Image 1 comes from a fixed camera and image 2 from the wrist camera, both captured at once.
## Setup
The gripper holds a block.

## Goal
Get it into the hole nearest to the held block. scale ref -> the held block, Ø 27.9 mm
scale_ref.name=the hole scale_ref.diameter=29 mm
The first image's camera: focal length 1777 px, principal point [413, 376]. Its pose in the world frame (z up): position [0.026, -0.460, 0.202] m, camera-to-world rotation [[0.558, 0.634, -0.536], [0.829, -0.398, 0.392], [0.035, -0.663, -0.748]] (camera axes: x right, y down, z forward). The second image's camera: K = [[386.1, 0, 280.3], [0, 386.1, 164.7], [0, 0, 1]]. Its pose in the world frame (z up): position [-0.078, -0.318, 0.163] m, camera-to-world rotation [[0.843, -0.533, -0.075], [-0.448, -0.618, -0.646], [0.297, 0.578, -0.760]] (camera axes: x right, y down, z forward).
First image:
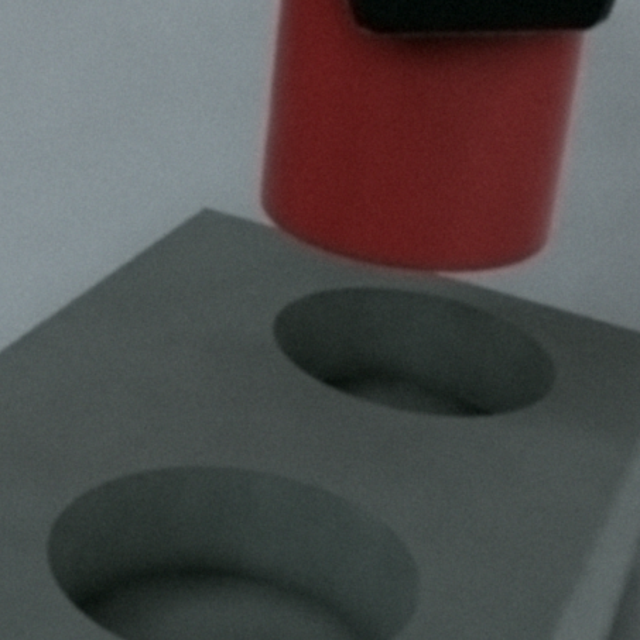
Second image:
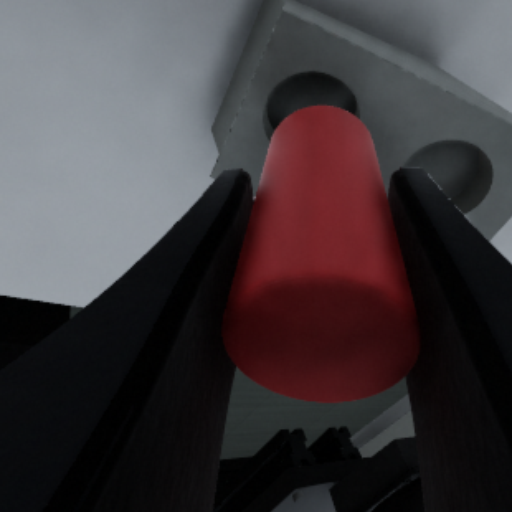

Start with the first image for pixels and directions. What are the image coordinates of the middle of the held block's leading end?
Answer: [404, 219]

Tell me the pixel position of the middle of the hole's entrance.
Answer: [415, 347]

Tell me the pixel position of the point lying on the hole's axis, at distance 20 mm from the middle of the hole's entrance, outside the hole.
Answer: [452, 161]

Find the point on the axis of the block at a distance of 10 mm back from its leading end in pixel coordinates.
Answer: [418, 118]

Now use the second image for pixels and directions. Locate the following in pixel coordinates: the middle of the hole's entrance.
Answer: [310, 120]

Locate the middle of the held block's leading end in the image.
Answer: [320, 153]

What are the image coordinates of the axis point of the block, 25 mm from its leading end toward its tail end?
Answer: [320, 207]

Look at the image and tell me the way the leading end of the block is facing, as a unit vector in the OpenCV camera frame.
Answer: [0.10, -0.48, 0.87]

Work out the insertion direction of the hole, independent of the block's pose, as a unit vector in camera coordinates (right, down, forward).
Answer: [0.08, -0.45, 0.89]

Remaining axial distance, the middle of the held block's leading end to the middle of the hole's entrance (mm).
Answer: 14.7 mm

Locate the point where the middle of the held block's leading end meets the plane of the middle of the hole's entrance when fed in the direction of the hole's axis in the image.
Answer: [320, 133]

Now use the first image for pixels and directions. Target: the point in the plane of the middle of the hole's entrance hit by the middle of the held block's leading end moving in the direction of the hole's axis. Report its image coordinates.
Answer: [379, 356]

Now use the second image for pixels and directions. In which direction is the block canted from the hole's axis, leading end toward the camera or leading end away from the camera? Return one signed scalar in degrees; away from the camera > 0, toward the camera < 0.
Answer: -2

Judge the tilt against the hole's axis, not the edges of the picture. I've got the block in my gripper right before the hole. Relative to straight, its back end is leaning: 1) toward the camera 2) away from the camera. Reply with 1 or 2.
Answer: 2

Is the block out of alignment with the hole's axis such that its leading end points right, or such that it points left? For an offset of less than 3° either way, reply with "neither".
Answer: neither

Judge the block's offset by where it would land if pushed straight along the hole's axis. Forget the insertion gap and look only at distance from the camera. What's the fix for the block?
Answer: Move it toward the camera.

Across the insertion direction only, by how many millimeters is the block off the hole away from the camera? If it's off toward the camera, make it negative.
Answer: +4.2 mm

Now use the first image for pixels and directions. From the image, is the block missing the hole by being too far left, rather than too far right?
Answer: Yes

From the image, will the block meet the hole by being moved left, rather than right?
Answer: No

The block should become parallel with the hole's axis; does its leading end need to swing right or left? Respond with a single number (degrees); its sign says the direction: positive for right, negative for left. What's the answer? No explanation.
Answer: -3
